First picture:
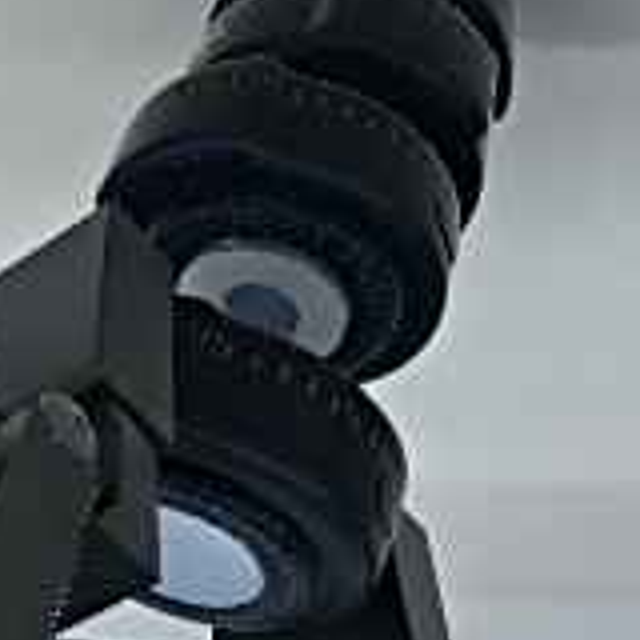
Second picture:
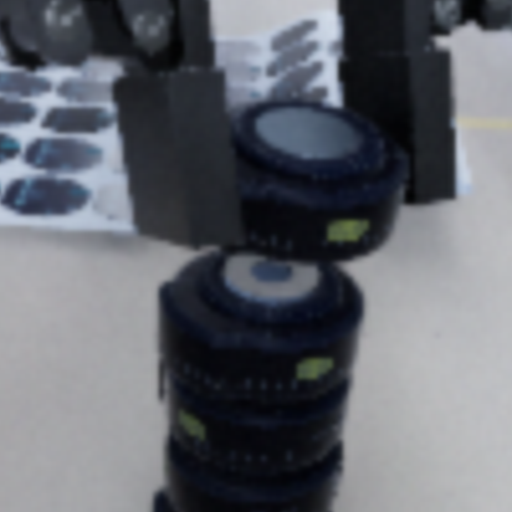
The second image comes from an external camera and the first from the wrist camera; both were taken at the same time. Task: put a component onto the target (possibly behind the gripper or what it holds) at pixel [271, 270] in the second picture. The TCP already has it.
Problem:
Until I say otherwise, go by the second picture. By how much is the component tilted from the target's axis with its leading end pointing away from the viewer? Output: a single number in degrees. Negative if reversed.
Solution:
5
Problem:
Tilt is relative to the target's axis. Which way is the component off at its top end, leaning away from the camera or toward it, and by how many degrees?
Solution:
Toward the camera, 5°
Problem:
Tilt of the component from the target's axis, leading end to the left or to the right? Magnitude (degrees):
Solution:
3° left
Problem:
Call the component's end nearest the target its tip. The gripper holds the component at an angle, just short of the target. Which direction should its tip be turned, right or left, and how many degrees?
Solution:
Right, 3 degrees
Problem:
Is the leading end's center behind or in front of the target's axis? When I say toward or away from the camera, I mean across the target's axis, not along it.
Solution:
in front
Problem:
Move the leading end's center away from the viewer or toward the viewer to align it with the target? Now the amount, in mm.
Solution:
1 mm away
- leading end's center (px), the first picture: [221, 423]
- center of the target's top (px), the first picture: [259, 313]
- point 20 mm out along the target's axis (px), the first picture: [197, 507]
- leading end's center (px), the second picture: [288, 208]
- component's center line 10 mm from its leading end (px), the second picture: [299, 146]
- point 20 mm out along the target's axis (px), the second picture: [284, 144]
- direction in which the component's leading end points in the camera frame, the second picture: [-0.17, 0.81, 0.56]
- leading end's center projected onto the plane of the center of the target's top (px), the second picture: [281, 273]
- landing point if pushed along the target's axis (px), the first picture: [252, 324]
